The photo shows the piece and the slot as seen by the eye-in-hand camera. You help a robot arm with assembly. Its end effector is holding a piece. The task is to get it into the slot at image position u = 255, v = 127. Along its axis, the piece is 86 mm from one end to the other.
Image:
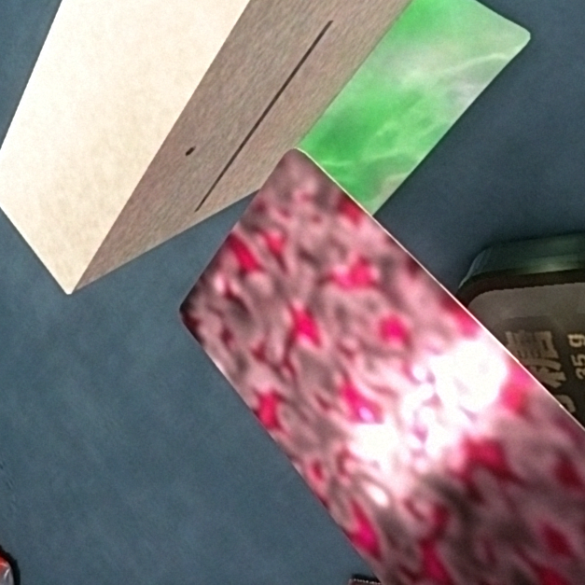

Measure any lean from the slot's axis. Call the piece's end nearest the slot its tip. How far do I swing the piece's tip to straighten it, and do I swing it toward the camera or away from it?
5°, toward the camera
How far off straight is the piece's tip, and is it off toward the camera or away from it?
5°, away from the camera
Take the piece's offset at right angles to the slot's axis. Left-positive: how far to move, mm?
-21.2 mm
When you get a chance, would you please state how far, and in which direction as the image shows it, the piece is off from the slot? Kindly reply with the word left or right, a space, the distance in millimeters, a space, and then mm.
left 21.2 mm
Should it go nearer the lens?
No
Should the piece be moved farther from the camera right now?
Yes
